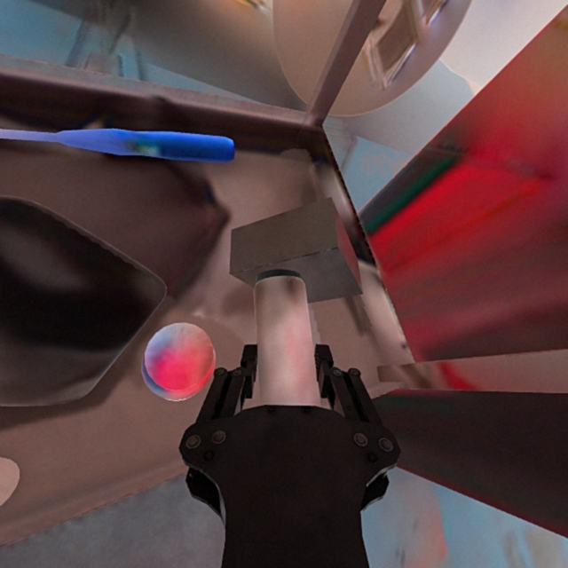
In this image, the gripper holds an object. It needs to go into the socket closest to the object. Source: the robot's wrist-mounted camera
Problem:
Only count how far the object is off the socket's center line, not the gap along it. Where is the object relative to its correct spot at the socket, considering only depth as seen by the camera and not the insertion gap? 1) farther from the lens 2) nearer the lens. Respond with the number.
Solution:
2
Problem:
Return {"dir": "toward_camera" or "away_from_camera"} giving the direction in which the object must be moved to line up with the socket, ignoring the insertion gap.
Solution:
{"dir": "away_from_camera"}
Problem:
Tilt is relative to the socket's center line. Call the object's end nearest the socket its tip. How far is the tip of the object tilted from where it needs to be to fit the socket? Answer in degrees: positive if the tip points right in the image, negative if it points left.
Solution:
-3°
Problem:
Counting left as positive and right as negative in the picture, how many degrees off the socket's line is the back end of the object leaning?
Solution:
-3°
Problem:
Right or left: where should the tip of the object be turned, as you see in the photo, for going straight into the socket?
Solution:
right
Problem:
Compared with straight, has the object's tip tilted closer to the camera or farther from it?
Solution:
Closer to the camera.
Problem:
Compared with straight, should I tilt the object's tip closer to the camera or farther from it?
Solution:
Farther from the camera.
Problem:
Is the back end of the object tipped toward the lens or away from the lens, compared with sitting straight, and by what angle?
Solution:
Away from the lens, 5°
